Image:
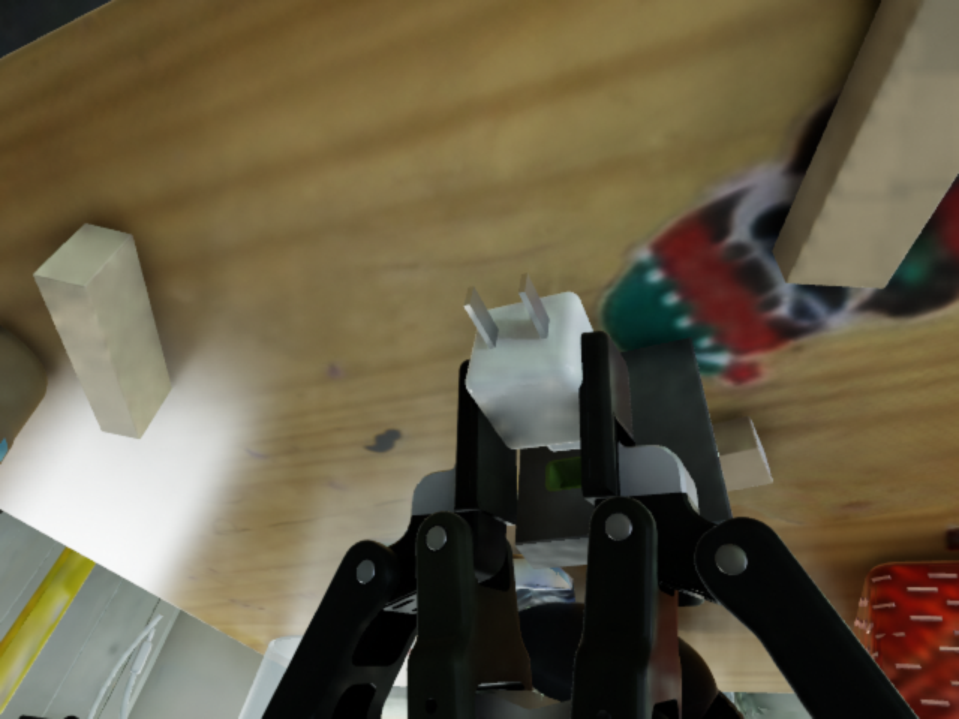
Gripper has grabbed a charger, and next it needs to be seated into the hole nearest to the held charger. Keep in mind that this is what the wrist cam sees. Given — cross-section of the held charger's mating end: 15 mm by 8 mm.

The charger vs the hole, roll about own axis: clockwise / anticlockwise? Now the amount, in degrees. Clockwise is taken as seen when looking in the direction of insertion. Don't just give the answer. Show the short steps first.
Across its leading end, its midline runs from [550, 442] to [602, 436]
Matched to the hole, that would run from [550, 444] to [602, 435]
So it's rolled about 4° clockwise
=> Clockwise, 4°

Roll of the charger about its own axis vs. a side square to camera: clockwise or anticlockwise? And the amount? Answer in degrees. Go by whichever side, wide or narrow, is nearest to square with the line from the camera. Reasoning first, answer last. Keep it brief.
Across its leading end, its midline runs from [550, 442] to [602, 436]
Square to the camera, that would run from [552, 452] to [600, 427]
So it's rolled about 25° clockwise
=> Clockwise, 25°

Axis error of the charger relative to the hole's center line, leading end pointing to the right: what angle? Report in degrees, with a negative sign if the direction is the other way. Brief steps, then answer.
Leading end at [576, 439]
50 mm back along its center line: [507, 312]
If it were straight, that would be at [510, 309]
The difference has a component of 3.9 px to the left
At about 4.56 px/mm, that's 3.9 / 4.56 = 0.9 mm
Its rear end leans asin(0.9 / 50) = 1° that way, so its leading end points to the right
=> 1

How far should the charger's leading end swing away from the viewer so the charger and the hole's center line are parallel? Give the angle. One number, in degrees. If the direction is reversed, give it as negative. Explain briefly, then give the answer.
If it were straight, the charger would be seen about 39° from end-on
It's seen about 38° from end-on
Its rear end leans 39 - 38 = 1° toward the viewer, so its leading end points away from the viewer
=> -1

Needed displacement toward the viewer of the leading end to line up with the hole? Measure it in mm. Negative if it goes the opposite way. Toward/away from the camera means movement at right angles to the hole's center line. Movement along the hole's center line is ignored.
2.8
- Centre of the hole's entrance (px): [576, 472]
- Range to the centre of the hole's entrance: 16.8 cm
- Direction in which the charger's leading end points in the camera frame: [0.41, 0.65, 0.64]

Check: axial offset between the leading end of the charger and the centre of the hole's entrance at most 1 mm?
No
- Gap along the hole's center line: 9.3 mm
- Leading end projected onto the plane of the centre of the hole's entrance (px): [585, 458]
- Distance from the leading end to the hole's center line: 5.0 mm
